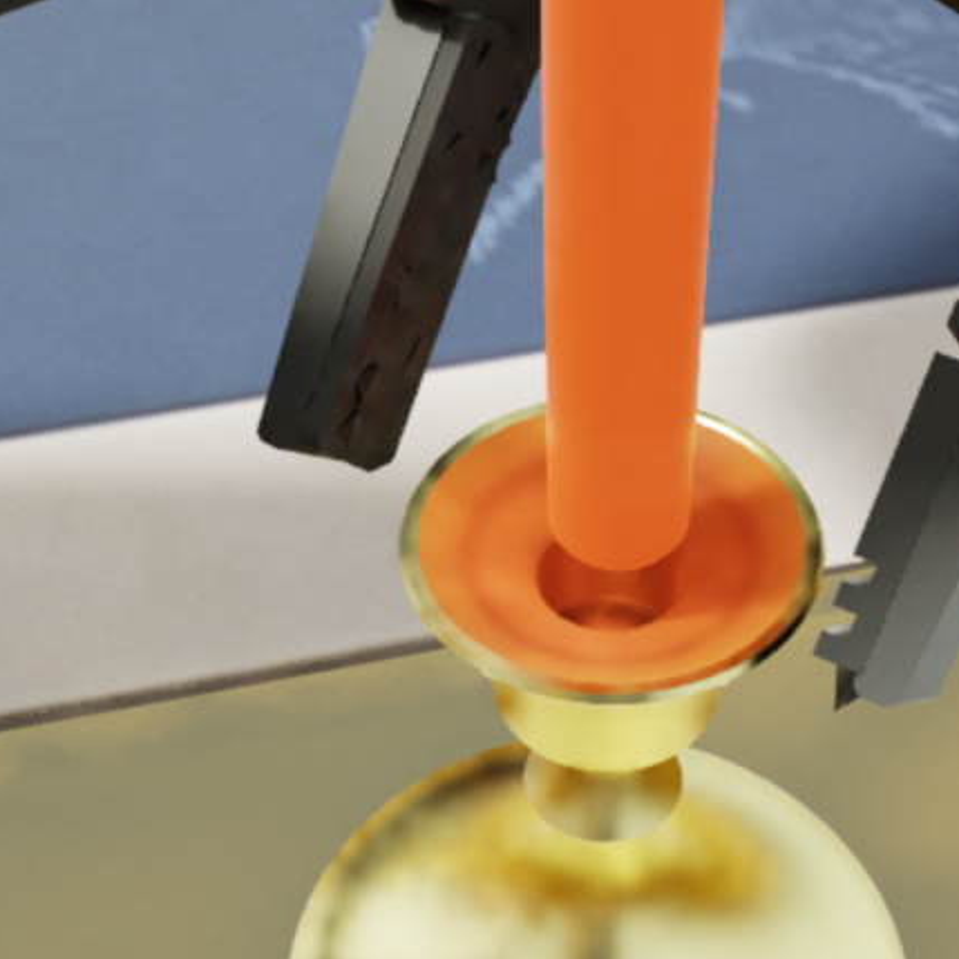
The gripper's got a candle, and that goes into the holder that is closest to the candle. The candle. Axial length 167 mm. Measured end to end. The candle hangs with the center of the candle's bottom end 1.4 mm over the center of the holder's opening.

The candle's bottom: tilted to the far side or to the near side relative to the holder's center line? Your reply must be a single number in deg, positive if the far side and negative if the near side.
5.4
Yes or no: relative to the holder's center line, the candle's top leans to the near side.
Yes
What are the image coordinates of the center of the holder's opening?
[610, 534]
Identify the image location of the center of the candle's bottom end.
[618, 520]
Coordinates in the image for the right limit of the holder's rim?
[798, 540]
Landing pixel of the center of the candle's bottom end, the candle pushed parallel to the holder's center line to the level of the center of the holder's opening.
[618, 532]
